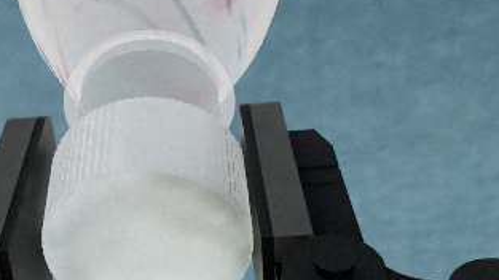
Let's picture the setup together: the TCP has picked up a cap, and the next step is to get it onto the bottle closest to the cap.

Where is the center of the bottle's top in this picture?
[149, 107]
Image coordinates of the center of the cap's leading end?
[149, 174]
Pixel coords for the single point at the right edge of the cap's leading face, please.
[246, 175]
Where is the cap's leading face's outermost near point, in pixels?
[148, 95]
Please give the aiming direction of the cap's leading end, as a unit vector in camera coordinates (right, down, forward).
[0.02, -0.49, 0.87]
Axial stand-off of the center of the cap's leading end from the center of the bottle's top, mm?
18.1 mm
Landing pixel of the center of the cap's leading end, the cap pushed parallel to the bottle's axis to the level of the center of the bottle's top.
[148, 107]
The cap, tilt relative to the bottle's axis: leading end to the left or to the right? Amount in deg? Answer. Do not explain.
1.3° right
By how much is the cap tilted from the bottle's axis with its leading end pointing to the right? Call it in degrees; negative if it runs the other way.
+1.3
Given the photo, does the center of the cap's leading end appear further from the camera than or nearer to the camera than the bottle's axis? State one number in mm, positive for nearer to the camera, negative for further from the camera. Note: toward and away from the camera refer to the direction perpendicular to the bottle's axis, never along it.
-0.2
